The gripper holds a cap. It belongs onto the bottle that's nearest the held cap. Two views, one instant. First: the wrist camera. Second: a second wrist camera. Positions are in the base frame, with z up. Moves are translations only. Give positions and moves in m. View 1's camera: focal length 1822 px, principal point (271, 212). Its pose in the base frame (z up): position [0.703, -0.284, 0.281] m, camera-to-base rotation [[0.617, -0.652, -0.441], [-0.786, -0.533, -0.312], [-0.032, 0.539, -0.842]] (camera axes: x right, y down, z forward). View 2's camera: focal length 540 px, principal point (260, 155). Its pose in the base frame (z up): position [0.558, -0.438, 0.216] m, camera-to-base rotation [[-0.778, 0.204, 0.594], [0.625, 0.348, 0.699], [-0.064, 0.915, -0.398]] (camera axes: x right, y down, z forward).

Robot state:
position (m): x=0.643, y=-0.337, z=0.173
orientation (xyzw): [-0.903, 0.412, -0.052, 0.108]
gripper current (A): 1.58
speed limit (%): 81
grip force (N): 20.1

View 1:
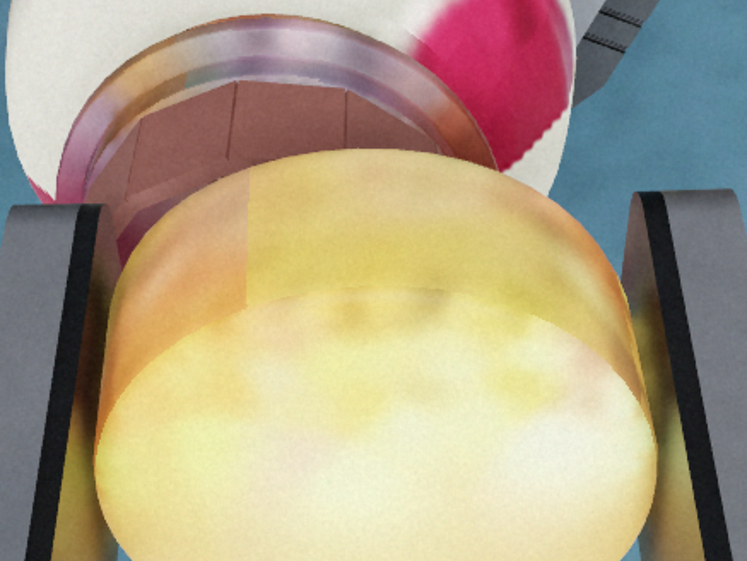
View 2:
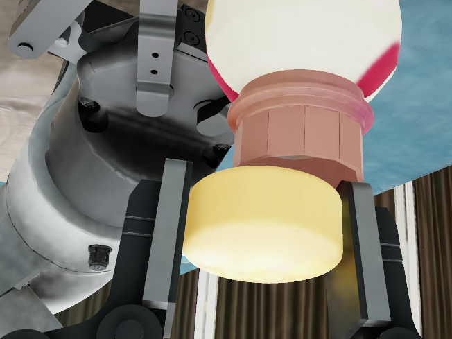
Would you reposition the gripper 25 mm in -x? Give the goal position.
x=0.618, y=-0.337, z=0.173
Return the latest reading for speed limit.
81%
